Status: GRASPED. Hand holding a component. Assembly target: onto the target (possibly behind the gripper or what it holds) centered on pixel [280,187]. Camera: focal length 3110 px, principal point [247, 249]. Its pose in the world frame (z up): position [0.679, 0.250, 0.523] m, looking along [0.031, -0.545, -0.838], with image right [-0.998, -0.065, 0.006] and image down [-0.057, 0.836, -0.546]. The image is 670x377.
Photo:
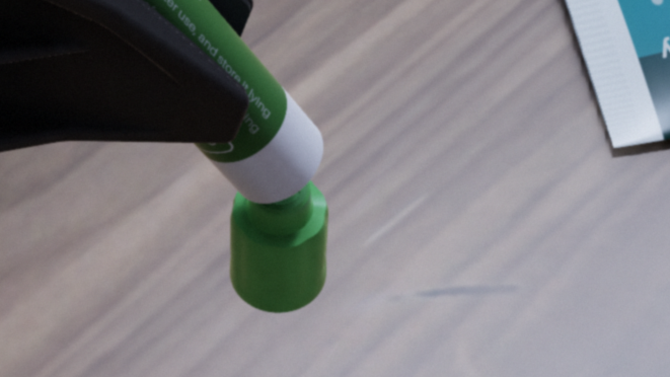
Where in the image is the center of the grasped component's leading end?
[279, 161]
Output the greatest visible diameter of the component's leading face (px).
101
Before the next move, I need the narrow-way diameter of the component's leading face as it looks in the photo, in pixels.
72
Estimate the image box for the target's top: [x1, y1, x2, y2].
[249, 162, 310, 212]
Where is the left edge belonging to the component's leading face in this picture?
[235, 174]
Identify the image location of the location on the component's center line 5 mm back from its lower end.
[266, 146]
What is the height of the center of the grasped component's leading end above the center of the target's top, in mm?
7.7
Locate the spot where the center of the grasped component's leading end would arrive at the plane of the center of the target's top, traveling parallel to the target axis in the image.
[279, 187]
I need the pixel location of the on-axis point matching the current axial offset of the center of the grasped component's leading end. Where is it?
[280, 161]
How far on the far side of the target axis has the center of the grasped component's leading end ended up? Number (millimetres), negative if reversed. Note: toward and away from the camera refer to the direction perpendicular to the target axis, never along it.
0.0
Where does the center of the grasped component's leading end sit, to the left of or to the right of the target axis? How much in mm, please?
0.2 mm left
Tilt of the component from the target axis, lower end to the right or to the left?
Right
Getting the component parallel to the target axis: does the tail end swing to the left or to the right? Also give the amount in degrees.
28° right
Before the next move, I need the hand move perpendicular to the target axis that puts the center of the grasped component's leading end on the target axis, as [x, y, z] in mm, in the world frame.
[-0.2, 0.0, 0.0]
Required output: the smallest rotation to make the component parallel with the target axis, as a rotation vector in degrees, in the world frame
[1, -28, 0]
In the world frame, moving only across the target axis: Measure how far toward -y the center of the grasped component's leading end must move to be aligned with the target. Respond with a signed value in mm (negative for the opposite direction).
0.0
